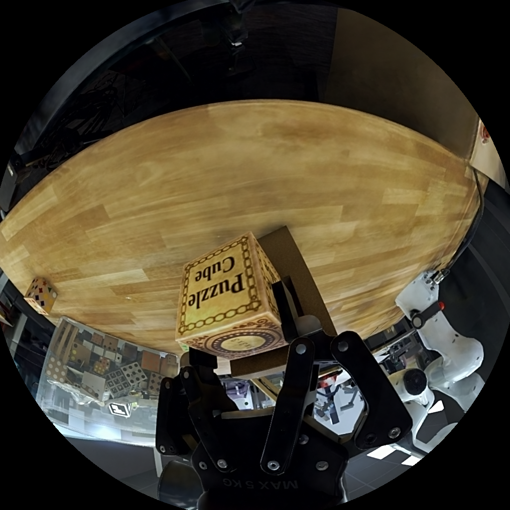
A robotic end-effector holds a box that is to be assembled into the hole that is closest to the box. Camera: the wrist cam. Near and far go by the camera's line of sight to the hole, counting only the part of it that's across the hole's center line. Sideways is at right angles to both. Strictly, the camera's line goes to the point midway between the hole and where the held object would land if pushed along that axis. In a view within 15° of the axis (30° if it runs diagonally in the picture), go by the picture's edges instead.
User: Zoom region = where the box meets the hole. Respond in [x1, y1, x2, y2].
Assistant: [200, 230, 380, 410]
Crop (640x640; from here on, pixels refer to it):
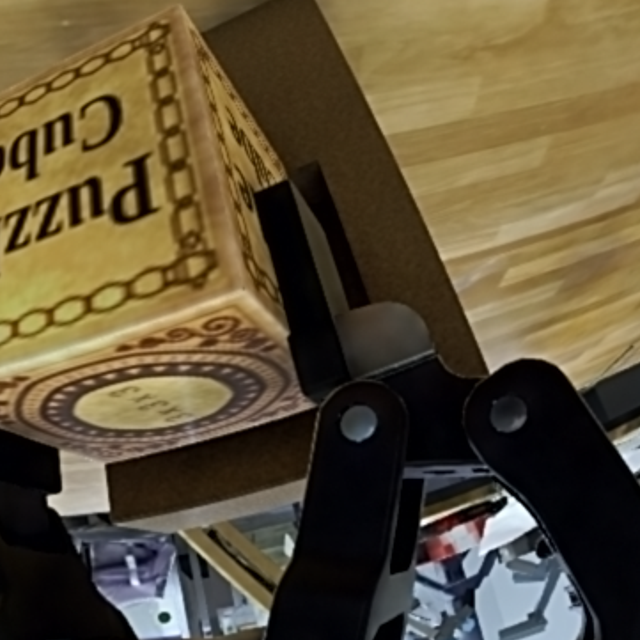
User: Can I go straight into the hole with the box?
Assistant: No. Move the box 7.8 mm up in the image. Then push it straight in.
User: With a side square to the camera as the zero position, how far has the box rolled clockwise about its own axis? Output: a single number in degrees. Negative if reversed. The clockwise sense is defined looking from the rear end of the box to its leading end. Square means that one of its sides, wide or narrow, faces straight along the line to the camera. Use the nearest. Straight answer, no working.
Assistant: 36
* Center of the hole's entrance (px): (238, 303)
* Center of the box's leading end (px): (198, 312)
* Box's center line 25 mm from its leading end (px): (145, 269)
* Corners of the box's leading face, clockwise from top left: (86, 246), (283, 166), (353, 394), (103, 464)
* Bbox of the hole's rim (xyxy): [120, 159, 395, 457]
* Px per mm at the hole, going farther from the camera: 3.5
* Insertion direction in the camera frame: [0.44, 0.62, 0.65]
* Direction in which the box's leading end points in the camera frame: [0.43, 0.61, 0.67]
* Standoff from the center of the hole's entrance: 10.7 mm
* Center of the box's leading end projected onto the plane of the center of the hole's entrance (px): (217, 328)
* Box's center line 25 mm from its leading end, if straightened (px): (144, 268)
